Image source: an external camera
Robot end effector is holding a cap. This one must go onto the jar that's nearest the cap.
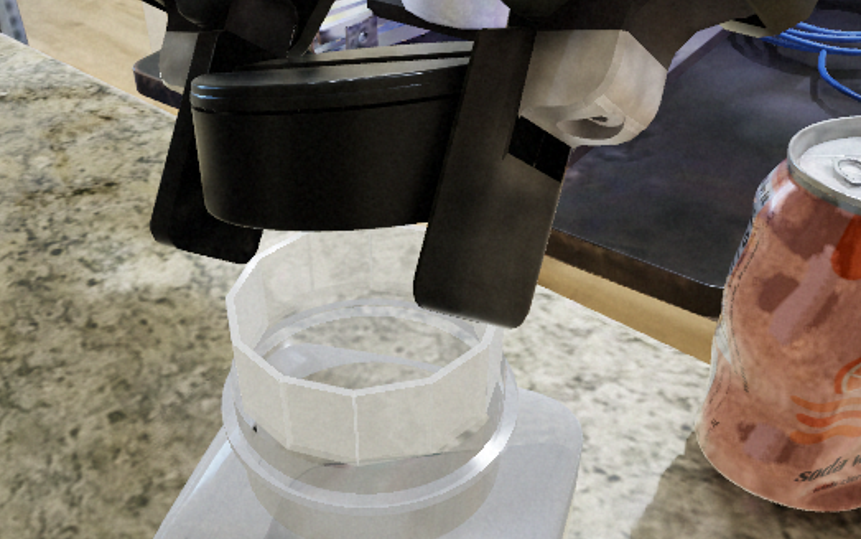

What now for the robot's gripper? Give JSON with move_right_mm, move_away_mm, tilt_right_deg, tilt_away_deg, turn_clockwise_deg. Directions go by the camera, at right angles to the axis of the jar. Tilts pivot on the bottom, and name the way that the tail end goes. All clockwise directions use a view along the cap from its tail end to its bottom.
{"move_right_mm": -1.5, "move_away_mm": -7.7, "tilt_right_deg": 2, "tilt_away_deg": -20, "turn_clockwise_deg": 0}
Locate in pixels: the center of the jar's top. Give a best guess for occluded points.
(362, 298)
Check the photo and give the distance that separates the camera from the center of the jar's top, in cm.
16.0 cm
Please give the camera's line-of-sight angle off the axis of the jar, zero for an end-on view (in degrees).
51 degrees
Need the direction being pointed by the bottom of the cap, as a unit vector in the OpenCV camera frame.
[0.10, 0.93, 0.35]
